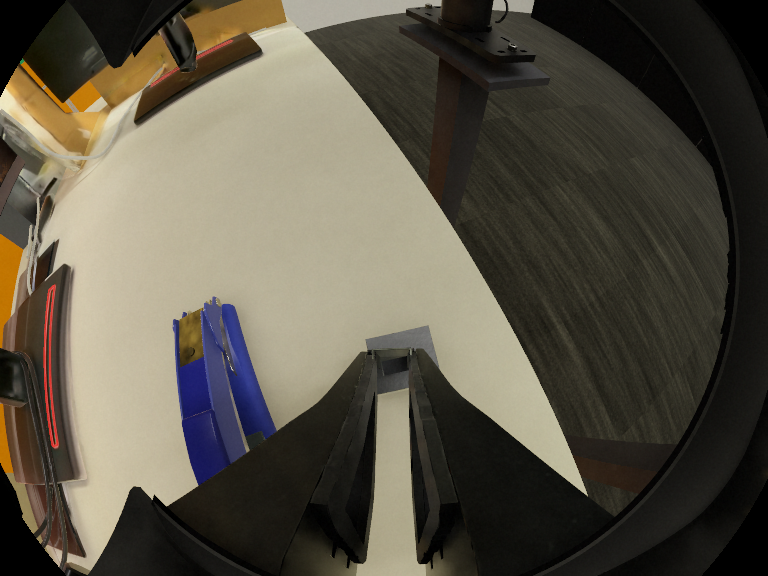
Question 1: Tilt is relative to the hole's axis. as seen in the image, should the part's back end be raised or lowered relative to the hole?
it should be raised.

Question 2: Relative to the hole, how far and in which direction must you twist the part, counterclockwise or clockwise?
Twist it 11° counterclockwise.

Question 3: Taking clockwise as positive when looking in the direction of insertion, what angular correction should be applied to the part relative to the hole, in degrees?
-11°

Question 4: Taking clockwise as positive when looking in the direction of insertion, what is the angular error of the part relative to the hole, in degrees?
11°

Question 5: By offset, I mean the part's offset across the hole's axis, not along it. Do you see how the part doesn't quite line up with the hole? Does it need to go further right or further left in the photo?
It needs to go further right.
